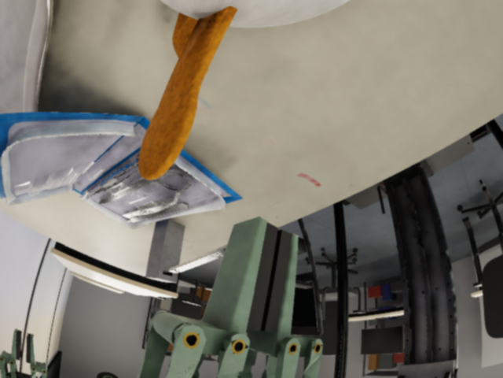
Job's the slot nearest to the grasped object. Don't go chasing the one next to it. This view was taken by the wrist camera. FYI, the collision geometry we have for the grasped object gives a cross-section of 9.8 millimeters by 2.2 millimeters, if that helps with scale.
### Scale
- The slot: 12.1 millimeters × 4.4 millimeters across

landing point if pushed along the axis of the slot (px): (160, 271)
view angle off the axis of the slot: 36°
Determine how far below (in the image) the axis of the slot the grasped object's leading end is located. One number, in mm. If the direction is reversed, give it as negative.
-1.6
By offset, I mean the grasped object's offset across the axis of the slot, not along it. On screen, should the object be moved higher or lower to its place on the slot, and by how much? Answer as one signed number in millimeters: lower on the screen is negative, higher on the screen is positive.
-1.6 mm
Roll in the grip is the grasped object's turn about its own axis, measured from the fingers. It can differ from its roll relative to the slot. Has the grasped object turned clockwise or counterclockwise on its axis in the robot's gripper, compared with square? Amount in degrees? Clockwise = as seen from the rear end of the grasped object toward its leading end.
Can't tell exactly from this view: somewhere between 2° clockwise and 28° counterclockwise. I'd look again from closer, or from another side.
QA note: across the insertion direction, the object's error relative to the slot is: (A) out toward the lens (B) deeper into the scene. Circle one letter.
A
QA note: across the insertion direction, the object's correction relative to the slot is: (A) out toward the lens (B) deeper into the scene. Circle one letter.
B
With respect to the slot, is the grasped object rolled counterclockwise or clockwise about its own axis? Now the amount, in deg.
Hard to tell from this view: somewhere between 28° clockwise and 2° counterclockwise. I'd look again from closer, or from another side.
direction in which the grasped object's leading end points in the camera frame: [-0.65, 0.43, 0.63]
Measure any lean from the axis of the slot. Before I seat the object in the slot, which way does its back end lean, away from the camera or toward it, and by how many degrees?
Toward the camera, by 14 degrees.
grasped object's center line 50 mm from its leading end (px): (197, 261)
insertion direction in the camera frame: [-0.83, 0.24, 0.51]
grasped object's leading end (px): (172, 271)
